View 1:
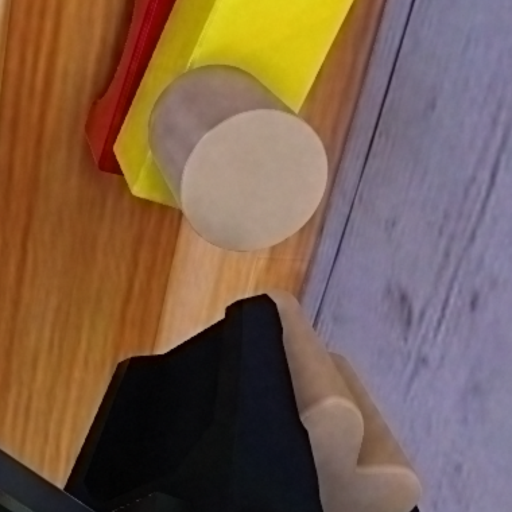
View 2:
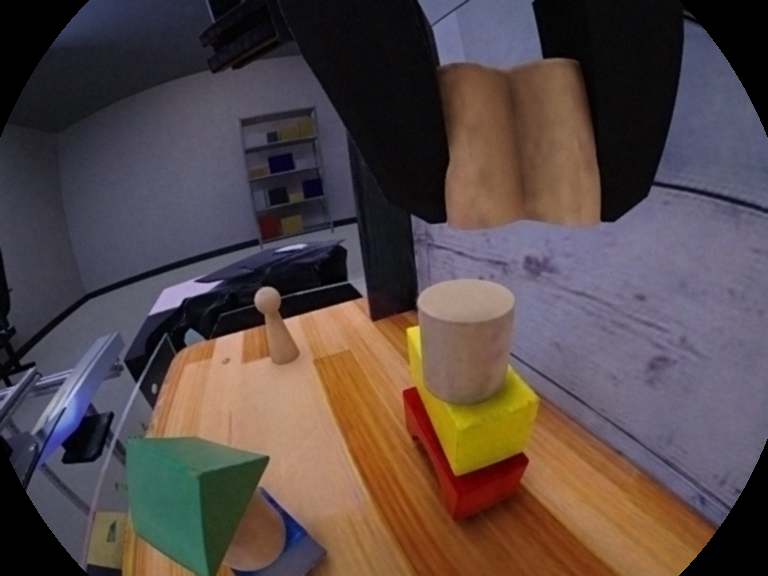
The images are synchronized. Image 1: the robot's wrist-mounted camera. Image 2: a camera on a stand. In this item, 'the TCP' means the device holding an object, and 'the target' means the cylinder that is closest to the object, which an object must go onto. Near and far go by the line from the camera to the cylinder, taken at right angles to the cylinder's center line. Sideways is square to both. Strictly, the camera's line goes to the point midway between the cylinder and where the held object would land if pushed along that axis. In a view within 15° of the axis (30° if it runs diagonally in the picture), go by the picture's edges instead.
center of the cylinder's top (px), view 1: (256,183)
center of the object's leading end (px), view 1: (256,380)
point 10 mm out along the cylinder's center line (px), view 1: (276,208)
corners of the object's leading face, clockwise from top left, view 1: (139,386), (278,278), (363,375), (237,471)
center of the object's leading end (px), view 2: (518,211)
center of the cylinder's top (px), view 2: (466,296)
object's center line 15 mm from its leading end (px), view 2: (510,131)
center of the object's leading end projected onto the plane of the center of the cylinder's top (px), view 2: (512,334)
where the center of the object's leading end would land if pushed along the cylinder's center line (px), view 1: (210,288)
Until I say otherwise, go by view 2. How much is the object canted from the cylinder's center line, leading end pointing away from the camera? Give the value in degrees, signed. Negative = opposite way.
3
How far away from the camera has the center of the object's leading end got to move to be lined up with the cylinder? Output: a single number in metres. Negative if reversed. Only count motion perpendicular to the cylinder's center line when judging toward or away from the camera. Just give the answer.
0.0190
